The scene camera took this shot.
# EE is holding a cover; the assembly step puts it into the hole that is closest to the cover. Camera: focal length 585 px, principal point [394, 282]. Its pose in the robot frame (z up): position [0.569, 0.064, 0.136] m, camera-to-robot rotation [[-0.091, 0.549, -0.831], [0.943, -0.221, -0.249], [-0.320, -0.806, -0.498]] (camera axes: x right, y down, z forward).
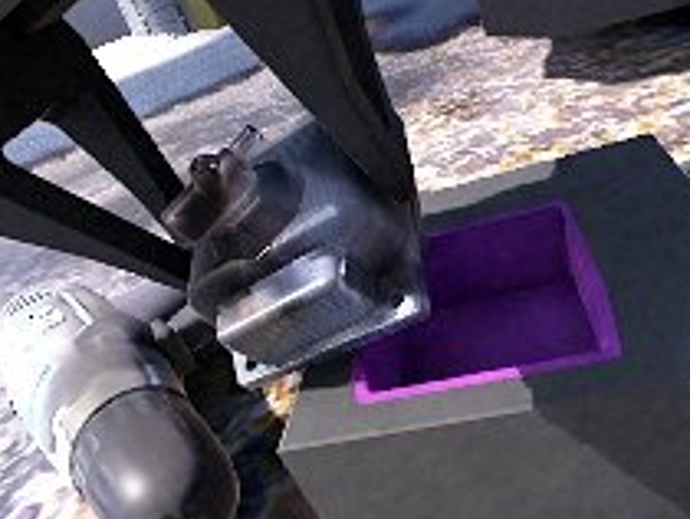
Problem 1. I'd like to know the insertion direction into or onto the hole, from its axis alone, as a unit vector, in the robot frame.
[0.00, 0.00, -1.00]
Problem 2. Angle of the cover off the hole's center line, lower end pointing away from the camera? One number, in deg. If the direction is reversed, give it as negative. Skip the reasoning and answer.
17.9
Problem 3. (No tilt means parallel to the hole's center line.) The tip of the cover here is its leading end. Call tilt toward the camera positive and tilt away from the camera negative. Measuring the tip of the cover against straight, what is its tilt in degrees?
-17.9°
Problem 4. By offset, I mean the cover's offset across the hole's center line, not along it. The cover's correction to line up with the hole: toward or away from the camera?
Toward
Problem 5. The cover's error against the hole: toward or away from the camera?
Away
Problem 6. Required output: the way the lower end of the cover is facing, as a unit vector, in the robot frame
[-0.37, 0.23, -0.90]
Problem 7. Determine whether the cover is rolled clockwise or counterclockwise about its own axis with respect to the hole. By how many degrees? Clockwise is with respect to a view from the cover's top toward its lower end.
0.0°
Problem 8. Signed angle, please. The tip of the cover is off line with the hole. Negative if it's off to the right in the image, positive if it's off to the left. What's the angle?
-18.7°
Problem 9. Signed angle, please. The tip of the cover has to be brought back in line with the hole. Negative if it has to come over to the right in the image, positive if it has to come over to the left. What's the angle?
18.7°
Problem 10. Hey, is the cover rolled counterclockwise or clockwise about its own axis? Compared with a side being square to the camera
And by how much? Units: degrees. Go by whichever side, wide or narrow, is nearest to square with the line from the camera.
35.8° clockwise
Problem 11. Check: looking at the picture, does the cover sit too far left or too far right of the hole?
Too far left
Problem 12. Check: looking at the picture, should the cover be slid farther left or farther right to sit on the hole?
Farther right
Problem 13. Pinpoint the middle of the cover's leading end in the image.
[328, 252]
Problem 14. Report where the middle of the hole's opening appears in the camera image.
[468, 288]
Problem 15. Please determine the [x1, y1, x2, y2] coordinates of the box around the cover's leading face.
[236, 119, 439, 399]
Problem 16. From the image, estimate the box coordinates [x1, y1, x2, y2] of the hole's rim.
[344, 203, 614, 398]
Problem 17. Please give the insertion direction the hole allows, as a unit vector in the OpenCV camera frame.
[0.32, 0.81, 0.50]
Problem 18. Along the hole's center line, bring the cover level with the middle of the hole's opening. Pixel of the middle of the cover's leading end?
[354, 310]
